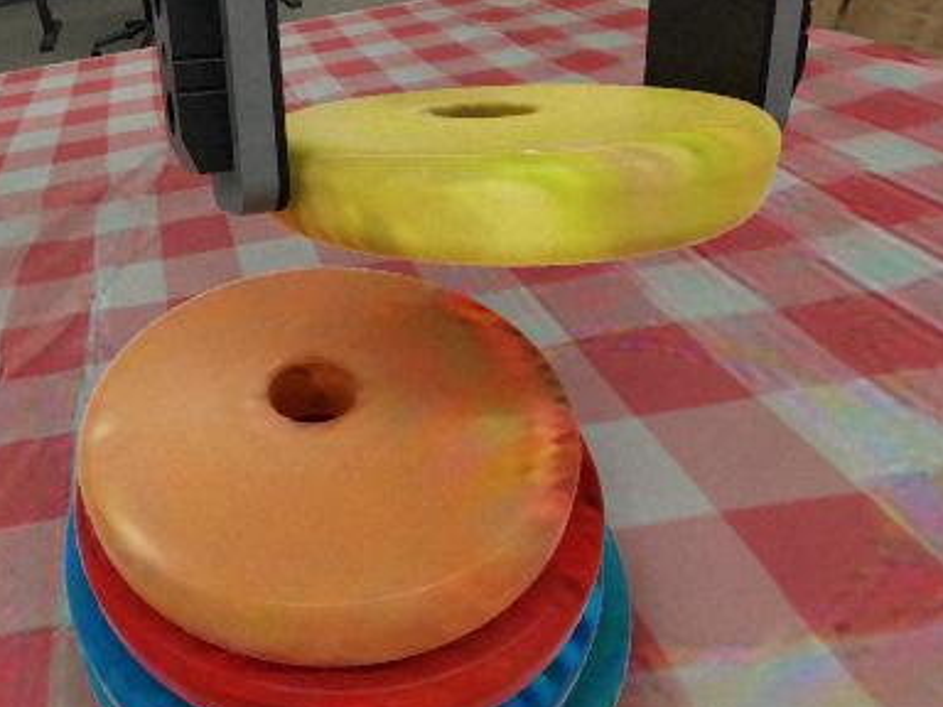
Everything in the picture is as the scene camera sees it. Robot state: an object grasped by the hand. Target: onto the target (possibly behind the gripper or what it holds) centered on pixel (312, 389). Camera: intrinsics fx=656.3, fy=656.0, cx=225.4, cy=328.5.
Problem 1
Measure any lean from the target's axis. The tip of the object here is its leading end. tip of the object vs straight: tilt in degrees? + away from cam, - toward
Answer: -13°
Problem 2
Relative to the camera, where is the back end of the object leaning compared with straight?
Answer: Away from the camera
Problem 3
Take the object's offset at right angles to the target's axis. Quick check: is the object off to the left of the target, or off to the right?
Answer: It's off to the right.
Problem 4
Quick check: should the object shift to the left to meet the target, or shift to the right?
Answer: It should shift to the left.
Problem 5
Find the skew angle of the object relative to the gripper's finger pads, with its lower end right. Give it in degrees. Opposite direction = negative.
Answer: 0
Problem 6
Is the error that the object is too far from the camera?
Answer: Yes
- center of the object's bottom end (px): (477, 196)
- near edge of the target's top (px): (277, 610)
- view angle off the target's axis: 47°
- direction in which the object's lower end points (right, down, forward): [0.08, 0.90, 0.42]
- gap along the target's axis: 25.5 mm
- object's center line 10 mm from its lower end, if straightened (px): (483, 141)
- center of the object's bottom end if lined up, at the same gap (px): (303, 270)
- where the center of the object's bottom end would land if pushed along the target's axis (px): (465, 314)
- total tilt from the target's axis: 13°
